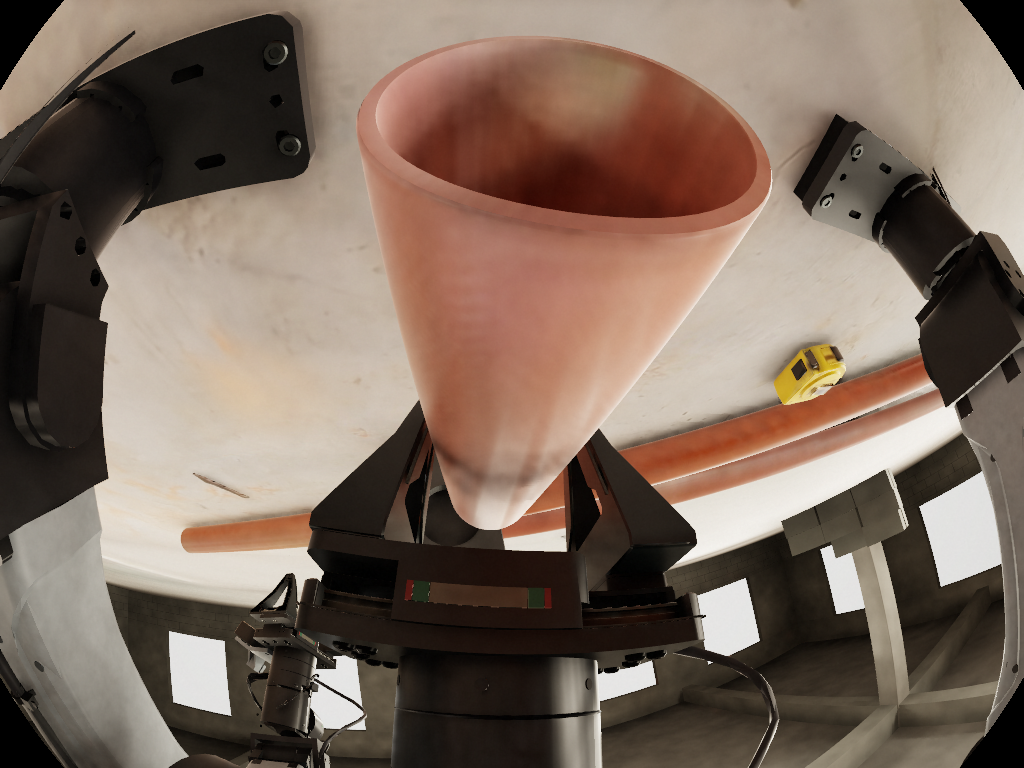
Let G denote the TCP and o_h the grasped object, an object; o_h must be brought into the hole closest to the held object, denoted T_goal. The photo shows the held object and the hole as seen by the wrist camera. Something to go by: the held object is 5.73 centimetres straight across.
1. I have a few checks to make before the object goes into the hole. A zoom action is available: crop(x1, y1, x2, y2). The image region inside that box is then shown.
crop(290, 280, 640, 630)
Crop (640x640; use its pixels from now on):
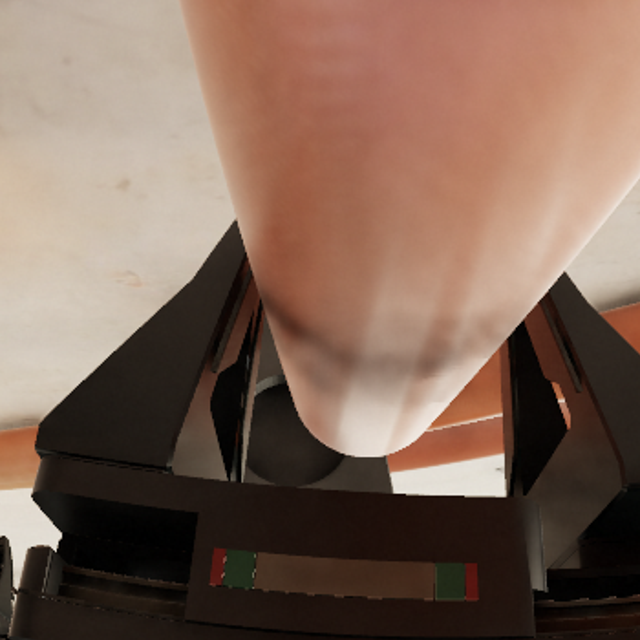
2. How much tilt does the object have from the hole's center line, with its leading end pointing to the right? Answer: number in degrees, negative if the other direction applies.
+1
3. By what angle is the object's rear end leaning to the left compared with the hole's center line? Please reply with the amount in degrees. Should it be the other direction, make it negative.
+1
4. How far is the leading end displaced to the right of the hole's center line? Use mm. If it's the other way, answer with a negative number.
+31
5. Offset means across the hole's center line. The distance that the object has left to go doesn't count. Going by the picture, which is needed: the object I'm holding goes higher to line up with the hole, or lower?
higher
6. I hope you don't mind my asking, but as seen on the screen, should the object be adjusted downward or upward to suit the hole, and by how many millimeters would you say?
Upward, 6 mm
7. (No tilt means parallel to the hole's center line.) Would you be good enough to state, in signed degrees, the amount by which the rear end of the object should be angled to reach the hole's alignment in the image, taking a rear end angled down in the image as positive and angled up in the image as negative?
-7°
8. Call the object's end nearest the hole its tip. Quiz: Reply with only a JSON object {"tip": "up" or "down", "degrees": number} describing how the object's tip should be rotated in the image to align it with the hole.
{"tip": "down", "degrees": 7}
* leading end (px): (366, 383)
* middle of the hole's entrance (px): (292, 428)
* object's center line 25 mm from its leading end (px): (369, 370)
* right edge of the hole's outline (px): (351, 432)
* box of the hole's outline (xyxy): [232, 373, 351, 486]
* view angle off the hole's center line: 14°
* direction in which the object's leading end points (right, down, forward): [-0.09, 0.43, 0.90]
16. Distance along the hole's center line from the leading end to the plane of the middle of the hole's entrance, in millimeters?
Can't tell exactly when looking along the axis: about 87 to 127 mm. A look from the side would help.
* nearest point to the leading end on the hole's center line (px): (285, 364)
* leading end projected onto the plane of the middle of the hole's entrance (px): (353, 443)
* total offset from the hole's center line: 32 mm
